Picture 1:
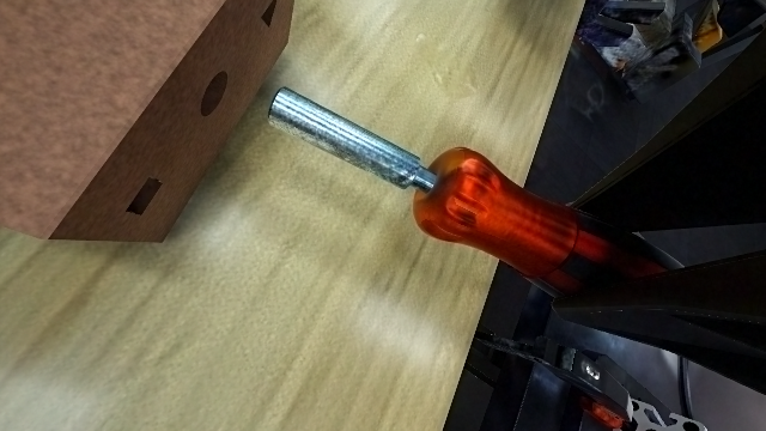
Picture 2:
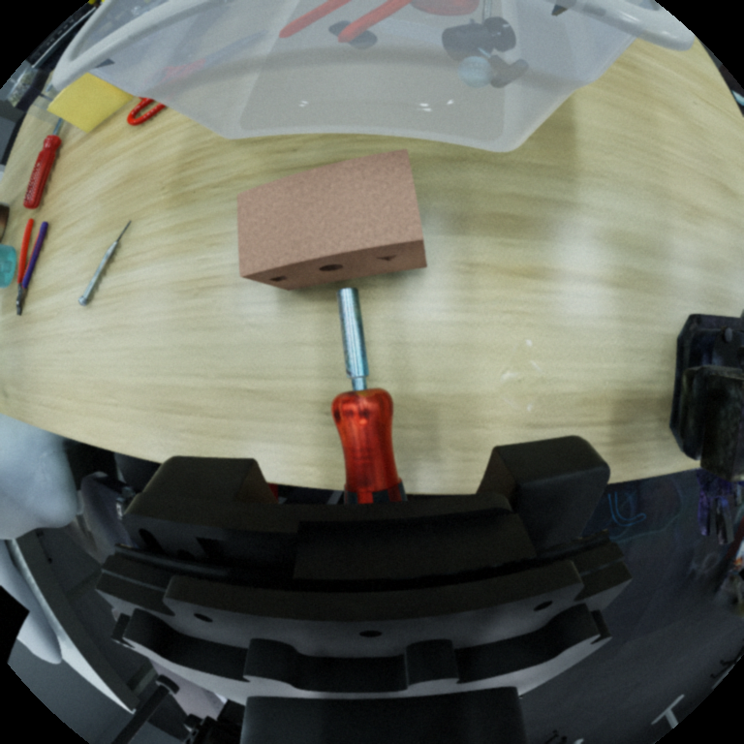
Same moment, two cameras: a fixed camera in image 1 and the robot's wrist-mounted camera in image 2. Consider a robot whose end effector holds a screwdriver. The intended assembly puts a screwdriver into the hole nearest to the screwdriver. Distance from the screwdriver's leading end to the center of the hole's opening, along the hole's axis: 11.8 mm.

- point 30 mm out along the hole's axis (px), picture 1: [330, 160]
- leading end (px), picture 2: [347, 290]
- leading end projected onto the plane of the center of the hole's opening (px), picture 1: [228, 76]
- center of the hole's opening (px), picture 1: [214, 94]
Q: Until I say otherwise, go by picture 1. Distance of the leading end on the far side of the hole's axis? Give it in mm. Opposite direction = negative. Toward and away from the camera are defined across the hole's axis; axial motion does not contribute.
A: +3.6
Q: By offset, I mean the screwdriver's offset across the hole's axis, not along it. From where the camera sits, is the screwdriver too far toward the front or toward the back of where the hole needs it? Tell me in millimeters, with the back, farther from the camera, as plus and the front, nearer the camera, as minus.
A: +3.6 mm
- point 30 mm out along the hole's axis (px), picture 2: [338, 330]
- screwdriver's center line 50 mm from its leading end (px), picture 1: [439, 188]
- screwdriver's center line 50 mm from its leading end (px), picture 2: [361, 398]
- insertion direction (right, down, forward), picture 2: [-0.12, -0.99, -0.08]
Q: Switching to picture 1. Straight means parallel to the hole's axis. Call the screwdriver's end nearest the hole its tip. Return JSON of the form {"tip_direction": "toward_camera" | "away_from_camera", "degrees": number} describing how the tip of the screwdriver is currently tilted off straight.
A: {"tip_direction": "away_from_camera", "degrees": 5}
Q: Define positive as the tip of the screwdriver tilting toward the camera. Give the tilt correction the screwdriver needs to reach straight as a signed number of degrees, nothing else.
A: 5
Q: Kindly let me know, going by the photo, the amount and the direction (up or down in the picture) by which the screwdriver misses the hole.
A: Up, 5.2 mm
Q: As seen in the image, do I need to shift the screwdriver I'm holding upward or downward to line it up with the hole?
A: downward
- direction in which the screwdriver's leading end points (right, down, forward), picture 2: [-0.13, -0.99, 0.03]
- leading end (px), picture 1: [275, 104]
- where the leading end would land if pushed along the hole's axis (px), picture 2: [344, 266]
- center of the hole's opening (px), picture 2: [331, 267]
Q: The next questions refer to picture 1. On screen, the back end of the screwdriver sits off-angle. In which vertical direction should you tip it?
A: Down
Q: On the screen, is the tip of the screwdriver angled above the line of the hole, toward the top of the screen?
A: No
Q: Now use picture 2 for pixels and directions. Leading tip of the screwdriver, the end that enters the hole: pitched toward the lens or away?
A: Away
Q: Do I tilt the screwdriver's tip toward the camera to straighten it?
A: Yes.
